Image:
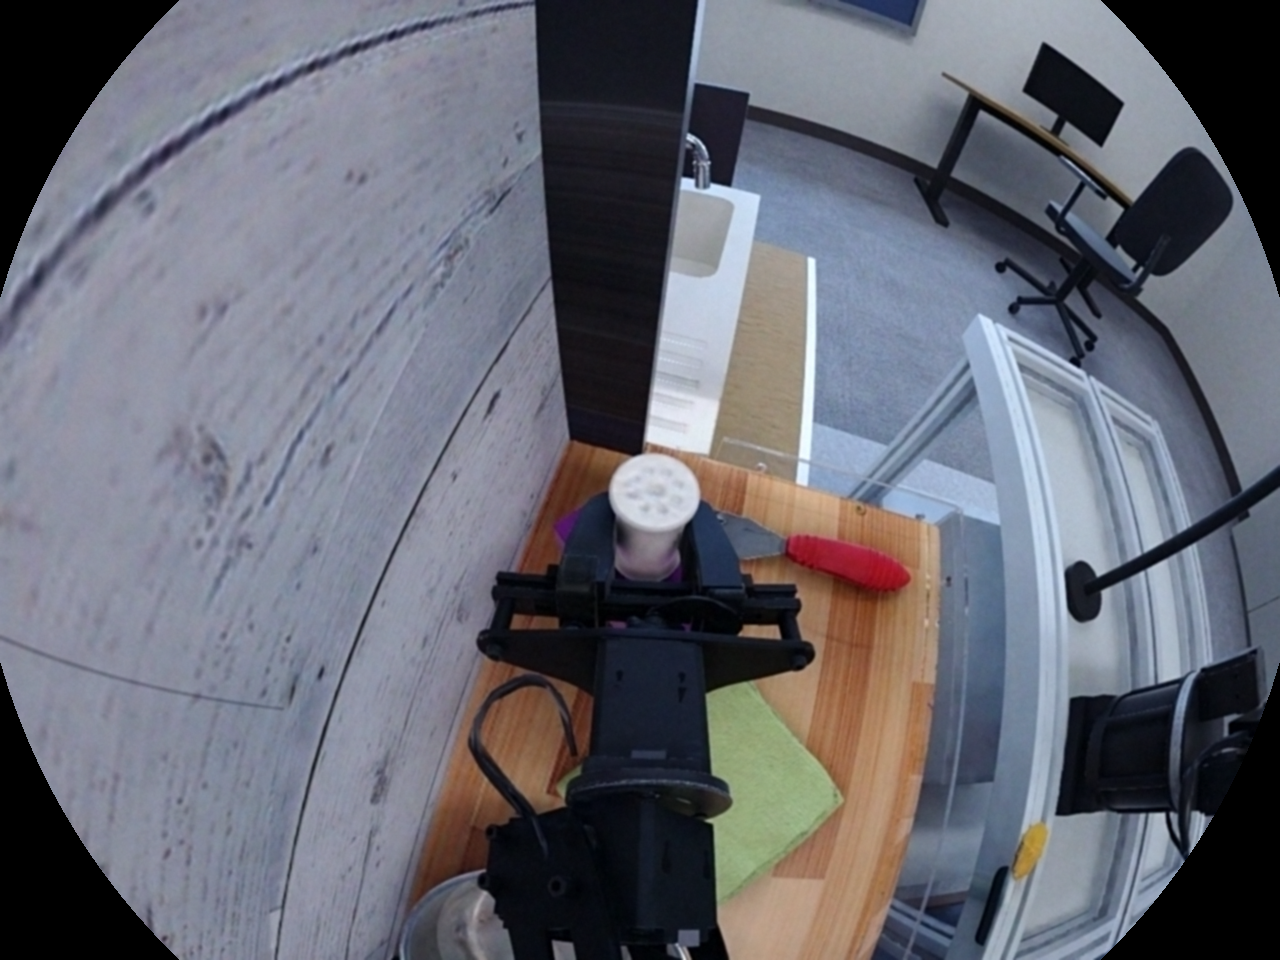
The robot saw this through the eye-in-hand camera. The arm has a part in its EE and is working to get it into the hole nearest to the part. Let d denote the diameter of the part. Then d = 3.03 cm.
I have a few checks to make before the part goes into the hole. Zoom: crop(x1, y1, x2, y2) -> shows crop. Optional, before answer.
crop(560, 430, 760, 630)
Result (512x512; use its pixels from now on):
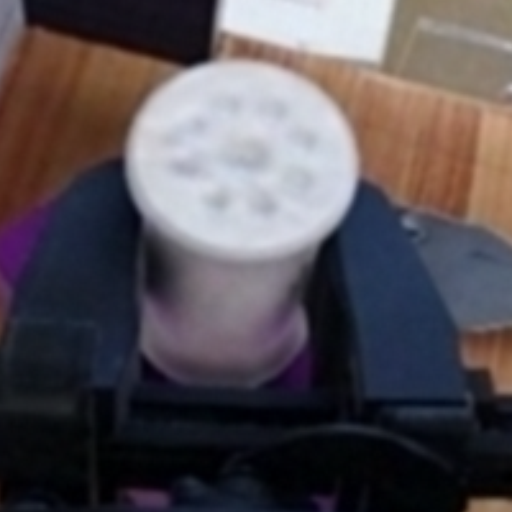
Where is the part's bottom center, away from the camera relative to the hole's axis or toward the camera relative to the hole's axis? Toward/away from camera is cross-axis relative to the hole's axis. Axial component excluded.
Toward
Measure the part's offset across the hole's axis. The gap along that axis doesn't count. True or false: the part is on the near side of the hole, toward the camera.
True
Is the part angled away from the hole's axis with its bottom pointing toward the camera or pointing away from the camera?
Toward
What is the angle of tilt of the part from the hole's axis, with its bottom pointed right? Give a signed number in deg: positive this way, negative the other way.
2
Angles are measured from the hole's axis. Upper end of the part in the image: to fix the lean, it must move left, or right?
right
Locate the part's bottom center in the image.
[219, 308]
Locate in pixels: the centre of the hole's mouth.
[221, 301]
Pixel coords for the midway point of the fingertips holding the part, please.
[230, 224]
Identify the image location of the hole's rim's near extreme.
[200, 392]
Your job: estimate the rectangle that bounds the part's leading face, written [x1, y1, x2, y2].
[129, 228, 310, 393]
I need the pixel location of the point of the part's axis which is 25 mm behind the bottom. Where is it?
[229, 241]
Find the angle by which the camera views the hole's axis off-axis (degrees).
20°
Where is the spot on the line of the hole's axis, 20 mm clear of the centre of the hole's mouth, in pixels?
[230, 257]
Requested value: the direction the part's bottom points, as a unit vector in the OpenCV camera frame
[-0.05, 0.53, 0.85]
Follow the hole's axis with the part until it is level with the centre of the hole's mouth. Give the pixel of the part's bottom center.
[218, 314]
